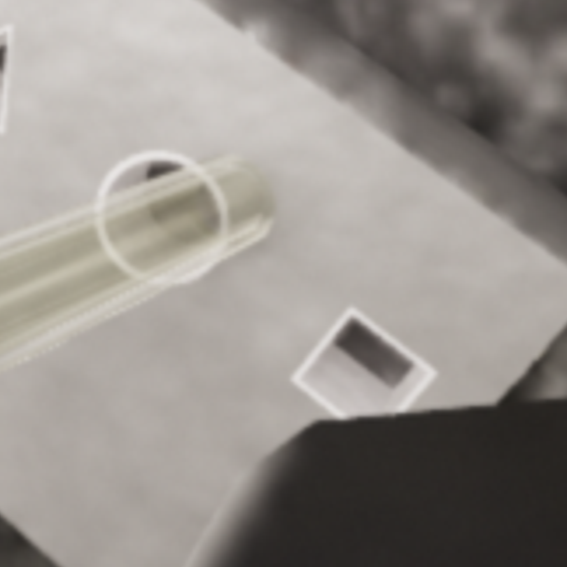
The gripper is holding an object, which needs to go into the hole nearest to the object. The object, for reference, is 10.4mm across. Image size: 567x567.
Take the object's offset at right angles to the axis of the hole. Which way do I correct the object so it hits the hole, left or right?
left
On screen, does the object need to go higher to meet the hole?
No
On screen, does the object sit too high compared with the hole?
Yes
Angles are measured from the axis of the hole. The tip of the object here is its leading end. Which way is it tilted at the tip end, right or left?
right
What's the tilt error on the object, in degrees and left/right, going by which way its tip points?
8.4° right
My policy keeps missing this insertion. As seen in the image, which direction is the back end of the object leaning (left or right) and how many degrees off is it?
Left, 8.4 degrees
